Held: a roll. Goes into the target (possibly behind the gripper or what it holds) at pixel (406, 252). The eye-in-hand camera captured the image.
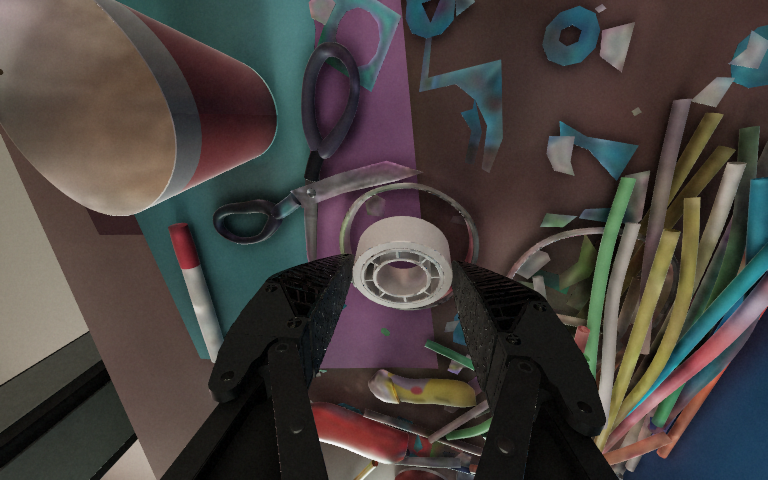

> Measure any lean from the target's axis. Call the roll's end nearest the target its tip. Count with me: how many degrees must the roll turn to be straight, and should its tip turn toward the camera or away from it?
17 degrees, away from the camera.
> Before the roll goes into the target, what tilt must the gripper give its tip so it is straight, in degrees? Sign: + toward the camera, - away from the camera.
-17°
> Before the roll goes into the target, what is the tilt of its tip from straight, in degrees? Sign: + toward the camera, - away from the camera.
+17°
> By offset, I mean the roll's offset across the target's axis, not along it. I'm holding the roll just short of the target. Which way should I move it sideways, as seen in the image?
Right.
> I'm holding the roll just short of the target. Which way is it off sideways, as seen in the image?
Left.
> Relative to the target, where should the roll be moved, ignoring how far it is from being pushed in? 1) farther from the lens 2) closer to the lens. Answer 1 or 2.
1
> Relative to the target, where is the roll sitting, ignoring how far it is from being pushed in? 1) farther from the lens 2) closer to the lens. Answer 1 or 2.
2
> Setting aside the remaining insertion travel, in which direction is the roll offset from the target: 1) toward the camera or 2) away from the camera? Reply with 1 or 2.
1
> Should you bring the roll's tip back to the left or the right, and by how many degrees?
The right, 8°
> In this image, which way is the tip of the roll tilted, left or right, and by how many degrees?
Left, 8 degrees
